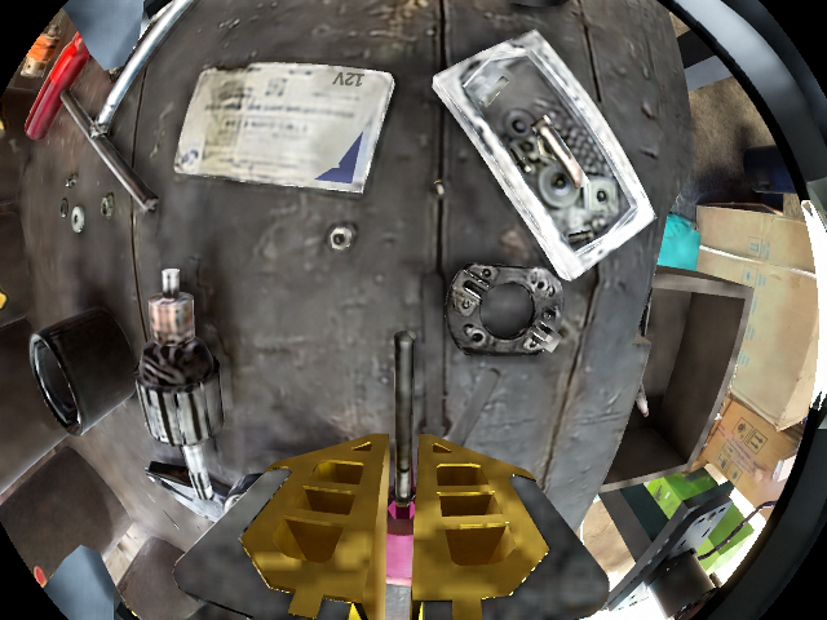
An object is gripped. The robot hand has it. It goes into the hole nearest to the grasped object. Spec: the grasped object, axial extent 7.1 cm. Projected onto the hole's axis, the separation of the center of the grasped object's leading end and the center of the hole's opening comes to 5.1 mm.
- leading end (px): (402, 499)
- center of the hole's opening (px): (402, 508)
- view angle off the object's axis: 29.3 degrees
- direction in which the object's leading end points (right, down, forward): [-0.03, 0.89, 0.45]
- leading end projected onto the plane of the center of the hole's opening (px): (402, 508)
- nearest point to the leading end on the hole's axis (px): (402, 500)
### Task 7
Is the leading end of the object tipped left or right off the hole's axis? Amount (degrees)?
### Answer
right, 0.2 degrees
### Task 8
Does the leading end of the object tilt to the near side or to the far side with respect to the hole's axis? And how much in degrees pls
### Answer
far side, 11.1 degrees
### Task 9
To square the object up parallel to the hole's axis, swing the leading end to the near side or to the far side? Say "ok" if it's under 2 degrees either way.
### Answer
near side
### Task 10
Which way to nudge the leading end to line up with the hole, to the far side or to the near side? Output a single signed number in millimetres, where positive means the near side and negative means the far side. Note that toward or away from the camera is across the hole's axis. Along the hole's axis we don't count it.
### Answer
0.3
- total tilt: 11.1 degrees
